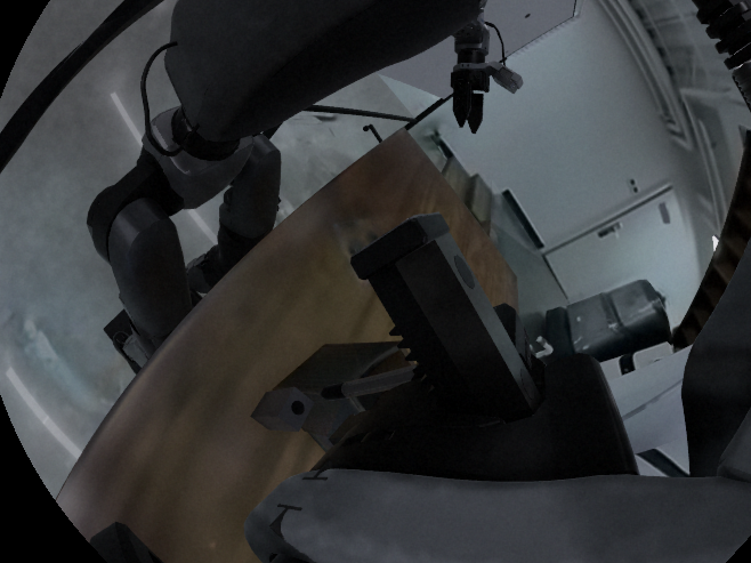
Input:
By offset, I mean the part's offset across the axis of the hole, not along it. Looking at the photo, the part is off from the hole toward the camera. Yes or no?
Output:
No

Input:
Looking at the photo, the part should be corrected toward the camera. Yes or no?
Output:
Yes

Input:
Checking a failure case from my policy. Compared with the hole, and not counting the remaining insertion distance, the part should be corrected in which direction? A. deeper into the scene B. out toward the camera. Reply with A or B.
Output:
B

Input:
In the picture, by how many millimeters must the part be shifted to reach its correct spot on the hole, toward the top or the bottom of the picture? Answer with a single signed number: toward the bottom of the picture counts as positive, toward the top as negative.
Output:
+7.7 mm

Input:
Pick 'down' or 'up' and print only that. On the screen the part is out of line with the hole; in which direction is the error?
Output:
up

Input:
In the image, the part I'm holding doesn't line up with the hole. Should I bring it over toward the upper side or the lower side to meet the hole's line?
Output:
lower
